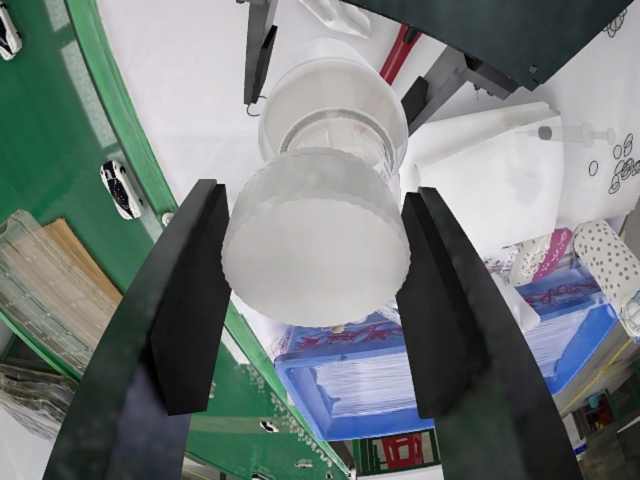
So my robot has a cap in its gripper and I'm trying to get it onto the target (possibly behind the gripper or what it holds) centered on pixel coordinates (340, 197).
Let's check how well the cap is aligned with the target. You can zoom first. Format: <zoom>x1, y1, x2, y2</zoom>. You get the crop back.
<zoom>150, 60, 430, 340</zoom>
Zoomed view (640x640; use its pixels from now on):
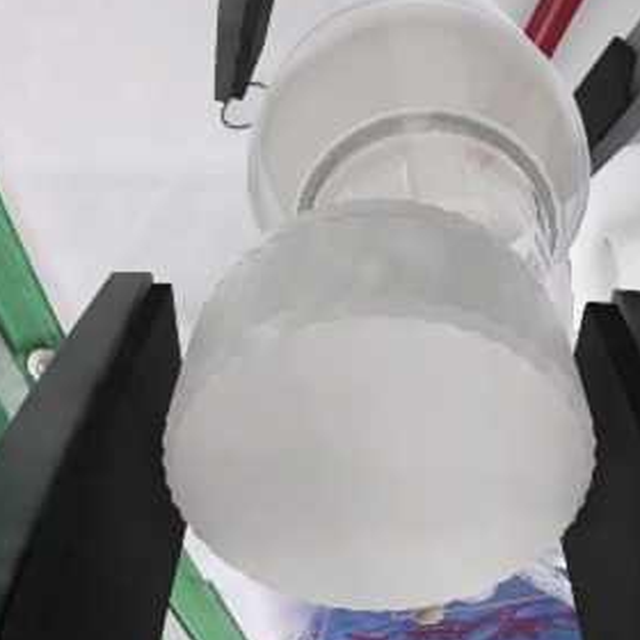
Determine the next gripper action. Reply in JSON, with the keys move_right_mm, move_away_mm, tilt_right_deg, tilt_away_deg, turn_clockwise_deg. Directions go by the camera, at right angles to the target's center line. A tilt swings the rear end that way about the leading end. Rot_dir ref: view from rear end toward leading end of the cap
{"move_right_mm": 6.9, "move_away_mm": 5.0, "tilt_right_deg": 0, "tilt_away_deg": -1, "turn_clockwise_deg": 0}
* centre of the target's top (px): (435, 315)
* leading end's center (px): (379, 364)
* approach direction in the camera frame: [-0.01, -0.64, 0.77]
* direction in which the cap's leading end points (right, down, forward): [-0.01, -0.65, 0.76]
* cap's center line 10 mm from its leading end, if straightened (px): (379, 426)
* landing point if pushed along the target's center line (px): (378, 284)
